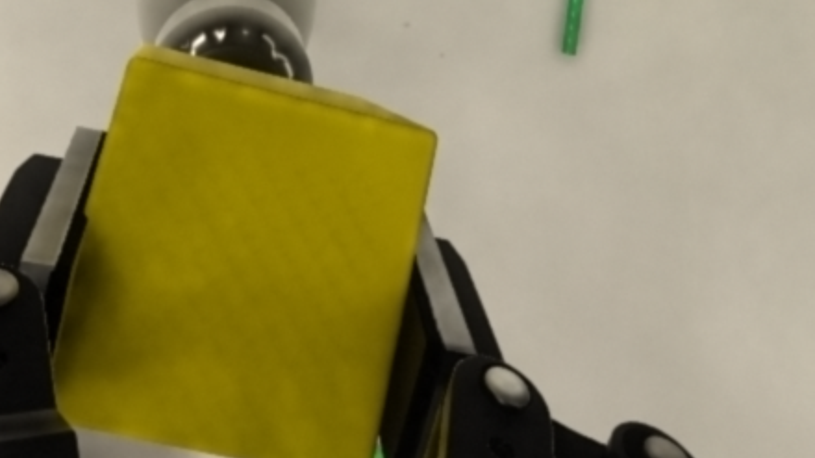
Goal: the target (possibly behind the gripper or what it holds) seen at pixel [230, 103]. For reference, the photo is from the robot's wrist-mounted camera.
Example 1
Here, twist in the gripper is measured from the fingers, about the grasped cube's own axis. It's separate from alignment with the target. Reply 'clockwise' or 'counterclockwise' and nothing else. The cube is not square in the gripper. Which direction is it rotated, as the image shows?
clockwise
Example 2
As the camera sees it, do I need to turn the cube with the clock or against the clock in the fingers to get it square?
against
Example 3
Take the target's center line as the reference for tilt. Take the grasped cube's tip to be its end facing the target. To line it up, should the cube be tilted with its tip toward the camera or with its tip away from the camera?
Tilt it 14° with its tip toward the camera.
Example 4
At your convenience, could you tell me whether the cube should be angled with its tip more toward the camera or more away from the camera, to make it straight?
Toward
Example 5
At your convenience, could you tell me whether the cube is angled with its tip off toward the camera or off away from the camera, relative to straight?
Away
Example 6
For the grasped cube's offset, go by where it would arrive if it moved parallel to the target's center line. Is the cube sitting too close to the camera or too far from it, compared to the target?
Too far
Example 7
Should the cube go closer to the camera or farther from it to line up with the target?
Closer
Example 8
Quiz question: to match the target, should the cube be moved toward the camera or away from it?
Toward it
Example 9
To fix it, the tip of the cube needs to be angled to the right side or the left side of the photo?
It needs to be angled to the right side.
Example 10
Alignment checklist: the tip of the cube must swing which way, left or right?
right
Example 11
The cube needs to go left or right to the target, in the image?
Right
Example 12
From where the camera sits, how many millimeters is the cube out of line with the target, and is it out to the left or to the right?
1.7 mm, to the left
